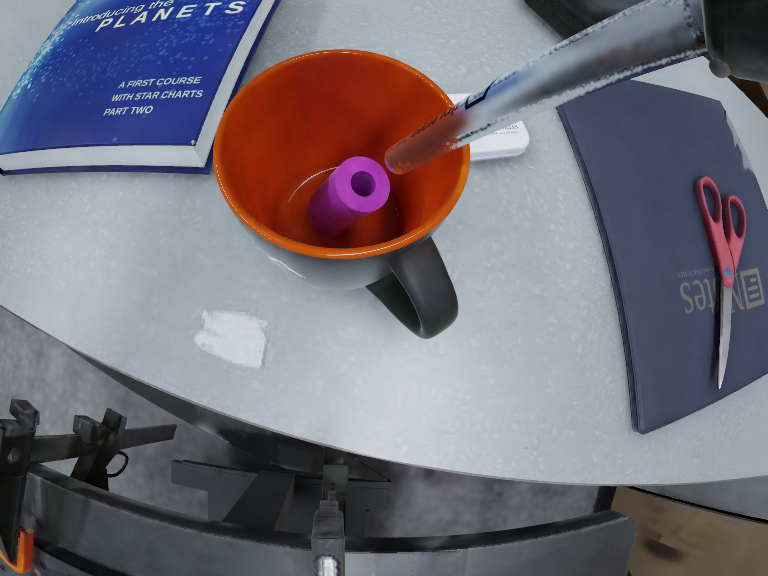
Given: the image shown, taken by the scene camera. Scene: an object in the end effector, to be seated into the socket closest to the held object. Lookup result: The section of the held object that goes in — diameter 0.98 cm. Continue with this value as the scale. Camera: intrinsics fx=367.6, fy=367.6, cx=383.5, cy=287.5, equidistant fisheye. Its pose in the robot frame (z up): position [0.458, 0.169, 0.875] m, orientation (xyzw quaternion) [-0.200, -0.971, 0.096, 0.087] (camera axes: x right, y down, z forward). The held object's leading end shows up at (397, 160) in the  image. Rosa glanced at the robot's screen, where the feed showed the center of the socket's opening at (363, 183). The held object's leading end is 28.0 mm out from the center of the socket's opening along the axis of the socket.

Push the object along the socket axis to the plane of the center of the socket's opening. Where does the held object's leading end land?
(364, 184)
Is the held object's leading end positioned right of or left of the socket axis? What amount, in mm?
right, 1 mm
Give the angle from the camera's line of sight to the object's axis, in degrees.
28 deg
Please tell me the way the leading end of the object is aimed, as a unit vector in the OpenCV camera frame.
[-0.37, -0.07, 0.93]
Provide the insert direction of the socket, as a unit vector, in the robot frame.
[0.21, -0.29, -0.94]
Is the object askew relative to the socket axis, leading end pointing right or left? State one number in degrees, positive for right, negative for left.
3
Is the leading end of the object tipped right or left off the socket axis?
right
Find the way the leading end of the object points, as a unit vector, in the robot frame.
[0.11, -0.36, -0.93]
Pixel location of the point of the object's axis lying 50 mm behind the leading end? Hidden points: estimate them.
(492, 108)
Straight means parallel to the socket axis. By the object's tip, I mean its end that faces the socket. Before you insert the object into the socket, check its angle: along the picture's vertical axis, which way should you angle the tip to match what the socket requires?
Down
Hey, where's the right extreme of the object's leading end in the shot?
(410, 162)
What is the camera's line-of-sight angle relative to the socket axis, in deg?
28 deg
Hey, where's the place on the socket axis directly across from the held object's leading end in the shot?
(395, 160)
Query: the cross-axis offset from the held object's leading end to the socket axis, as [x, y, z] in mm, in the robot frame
[0.5, -0.2, 0.2]
